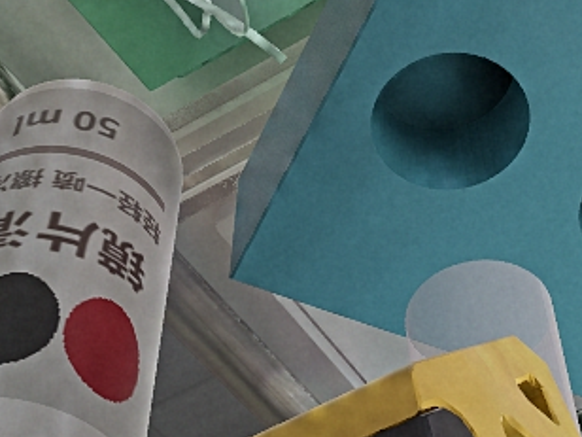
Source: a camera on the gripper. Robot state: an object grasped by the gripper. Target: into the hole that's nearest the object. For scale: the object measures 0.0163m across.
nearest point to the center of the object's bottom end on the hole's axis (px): [476, 287]
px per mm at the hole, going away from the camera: 6.6
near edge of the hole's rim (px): [439, 53]
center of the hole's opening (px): [450, 124]
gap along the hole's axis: 32.7 mm
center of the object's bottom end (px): [479, 317]
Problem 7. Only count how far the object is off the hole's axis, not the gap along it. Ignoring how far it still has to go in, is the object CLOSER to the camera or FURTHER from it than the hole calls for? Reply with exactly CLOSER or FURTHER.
FURTHER
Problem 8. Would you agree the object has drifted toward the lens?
No
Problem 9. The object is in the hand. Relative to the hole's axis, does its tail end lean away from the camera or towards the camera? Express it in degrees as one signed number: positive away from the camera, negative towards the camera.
0
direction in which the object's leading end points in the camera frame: [-0.09, -0.65, 0.75]
